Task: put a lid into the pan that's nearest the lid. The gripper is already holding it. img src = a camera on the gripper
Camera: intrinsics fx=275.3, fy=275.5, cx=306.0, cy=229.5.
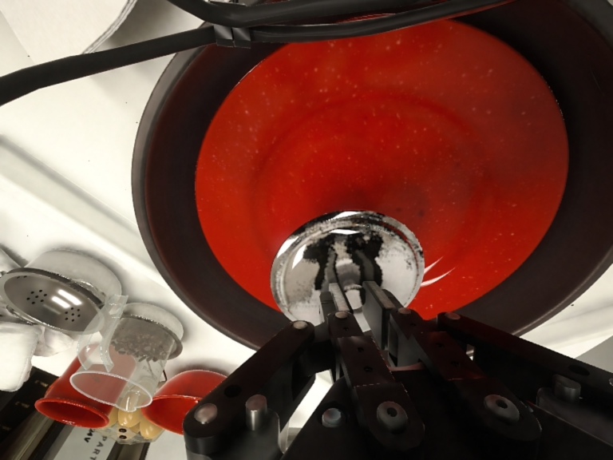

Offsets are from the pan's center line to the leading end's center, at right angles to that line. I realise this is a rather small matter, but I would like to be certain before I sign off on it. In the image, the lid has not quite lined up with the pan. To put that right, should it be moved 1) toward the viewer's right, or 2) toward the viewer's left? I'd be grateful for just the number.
1
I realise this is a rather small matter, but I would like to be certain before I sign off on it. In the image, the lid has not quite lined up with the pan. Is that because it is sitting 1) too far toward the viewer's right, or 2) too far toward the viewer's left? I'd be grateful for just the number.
2
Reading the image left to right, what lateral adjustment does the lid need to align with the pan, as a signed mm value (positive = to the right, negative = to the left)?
+12.5 mm
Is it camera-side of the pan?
Yes.
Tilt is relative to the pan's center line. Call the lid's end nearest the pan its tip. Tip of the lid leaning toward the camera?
No
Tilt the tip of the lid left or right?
Right
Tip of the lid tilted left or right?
Left
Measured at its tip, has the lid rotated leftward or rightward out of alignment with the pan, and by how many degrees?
Leftward, 9°
